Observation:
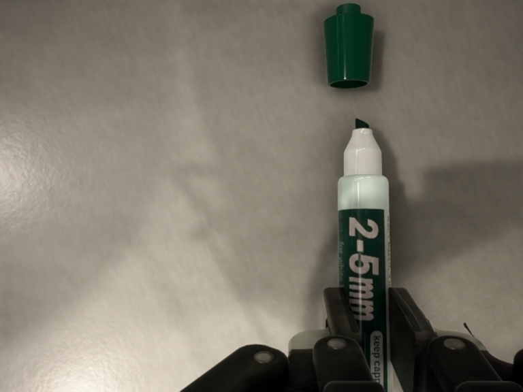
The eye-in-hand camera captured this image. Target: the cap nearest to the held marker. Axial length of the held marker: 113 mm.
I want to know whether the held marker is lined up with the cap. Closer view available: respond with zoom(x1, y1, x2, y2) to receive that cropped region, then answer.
zoom(290, 10, 490, 210)
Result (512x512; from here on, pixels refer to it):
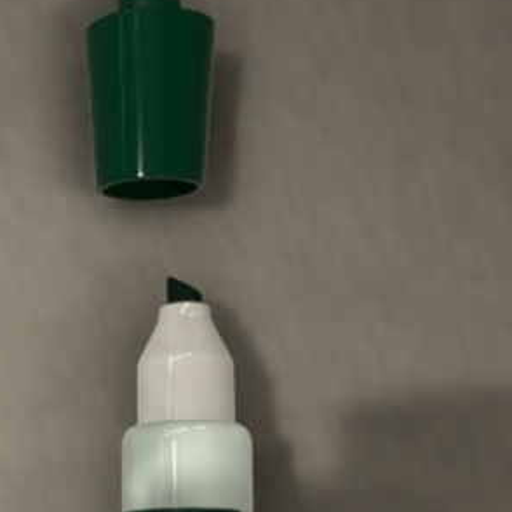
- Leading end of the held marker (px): (177, 275)
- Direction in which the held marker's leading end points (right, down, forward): [0.01, -0.99, 0.13]
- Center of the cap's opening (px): (149, 189)

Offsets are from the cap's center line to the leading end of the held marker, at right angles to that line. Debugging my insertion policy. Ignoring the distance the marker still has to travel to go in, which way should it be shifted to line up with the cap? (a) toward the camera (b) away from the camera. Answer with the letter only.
b
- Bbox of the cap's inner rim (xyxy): [102, 178, 197, 199]
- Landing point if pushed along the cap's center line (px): (176, 181)
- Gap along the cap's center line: 13.2 mm
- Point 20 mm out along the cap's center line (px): (150, 328)
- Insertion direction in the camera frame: [-0.01, -1.00, 0.00]

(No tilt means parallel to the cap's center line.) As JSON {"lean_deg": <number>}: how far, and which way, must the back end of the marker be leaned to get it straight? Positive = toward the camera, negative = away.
{"lean_deg": -7.5}

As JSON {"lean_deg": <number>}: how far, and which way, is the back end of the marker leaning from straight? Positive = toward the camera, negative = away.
{"lean_deg": 7.5}
